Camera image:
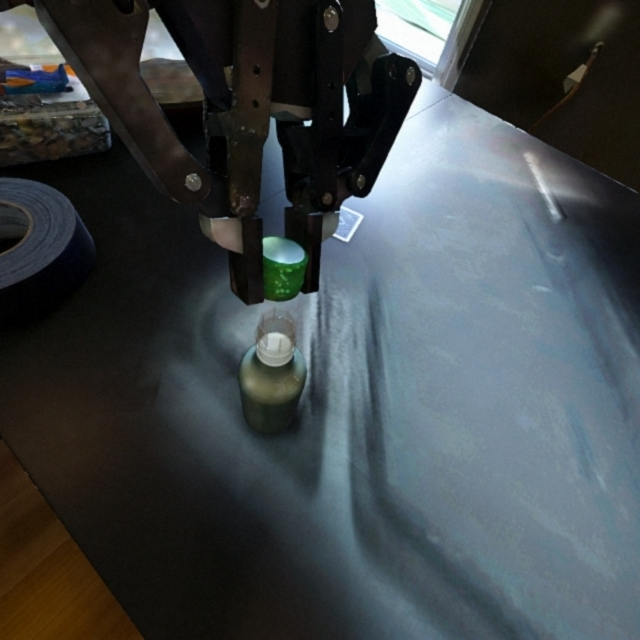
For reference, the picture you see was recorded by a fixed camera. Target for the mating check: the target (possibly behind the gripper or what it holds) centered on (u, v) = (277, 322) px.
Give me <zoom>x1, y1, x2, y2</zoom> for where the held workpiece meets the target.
<zoom>200, 240, 350, 390</zoom>
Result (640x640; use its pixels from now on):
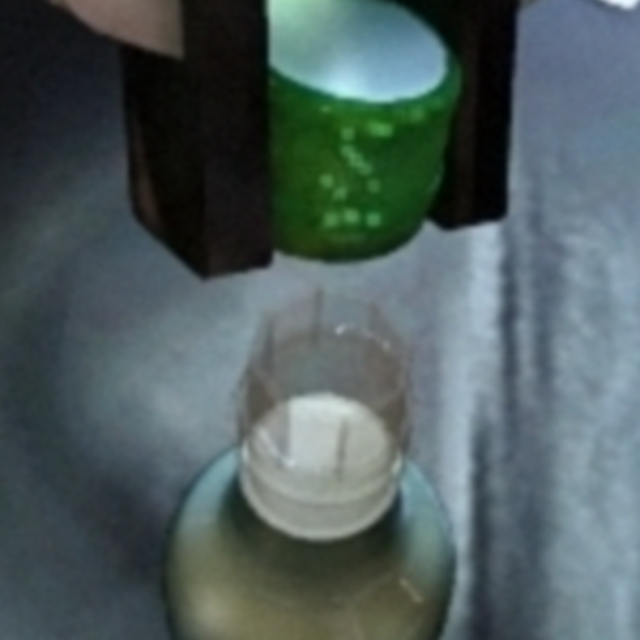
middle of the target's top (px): [331, 351]
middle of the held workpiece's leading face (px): [316, 190]
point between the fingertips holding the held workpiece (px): [319, 222]
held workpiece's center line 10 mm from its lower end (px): [332, 118]
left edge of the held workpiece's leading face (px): [203, 170]
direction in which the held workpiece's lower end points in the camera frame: [-0.26, 0.71, 0.66]
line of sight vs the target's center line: 31 deg
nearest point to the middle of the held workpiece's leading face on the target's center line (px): [341, 250]
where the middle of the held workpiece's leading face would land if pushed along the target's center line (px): [309, 296]
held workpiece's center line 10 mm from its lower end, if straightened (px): [320, 133]
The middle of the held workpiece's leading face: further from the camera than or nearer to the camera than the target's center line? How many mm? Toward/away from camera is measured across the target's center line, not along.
8 mm further
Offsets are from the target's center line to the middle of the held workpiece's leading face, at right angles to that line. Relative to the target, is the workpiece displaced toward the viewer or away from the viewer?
Away from the viewer
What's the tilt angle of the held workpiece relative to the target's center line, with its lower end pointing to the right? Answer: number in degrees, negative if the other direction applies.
-6
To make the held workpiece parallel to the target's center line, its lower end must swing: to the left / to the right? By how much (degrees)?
6 deg right
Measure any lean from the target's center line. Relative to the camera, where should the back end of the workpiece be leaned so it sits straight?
Toward the camera
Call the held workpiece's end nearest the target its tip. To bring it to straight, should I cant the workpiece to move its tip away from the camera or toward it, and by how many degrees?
Tip away from the camera, 15°
